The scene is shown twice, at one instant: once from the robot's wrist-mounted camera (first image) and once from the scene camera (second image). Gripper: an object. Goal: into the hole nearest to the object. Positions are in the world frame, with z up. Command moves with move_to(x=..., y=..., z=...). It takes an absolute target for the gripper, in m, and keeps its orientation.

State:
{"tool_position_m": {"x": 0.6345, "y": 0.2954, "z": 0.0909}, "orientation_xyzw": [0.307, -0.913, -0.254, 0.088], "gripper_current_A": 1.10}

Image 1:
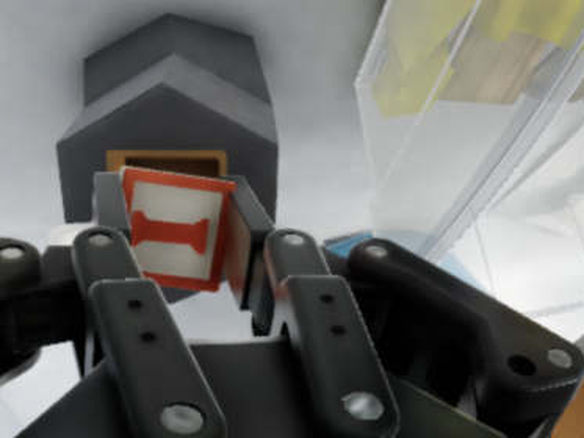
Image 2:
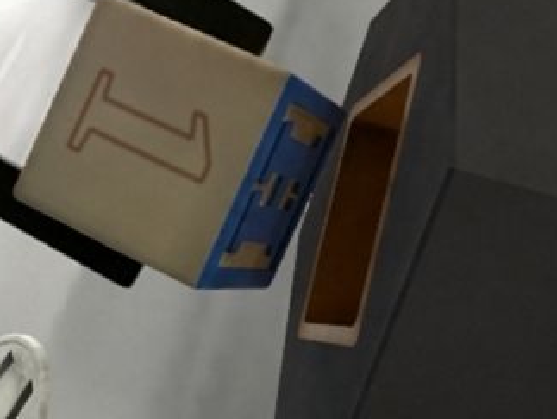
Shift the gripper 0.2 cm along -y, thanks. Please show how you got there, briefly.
Now at {"x": 0.6345, "y": 0.2954, "z": 0.0909}
Move by {"x": 0.0000, "y": -0.0020, "z": 0.0000}
x: 0.6345 + 0.0000 = 0.6345
y: 0.2954 - 0.0020 = 0.2934
z: 0.0909 + 0.0000 = 0.0909
Final answer: move_to(x=0.6345, y=0.2934, z=0.0909)

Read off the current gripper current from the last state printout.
1.10 A
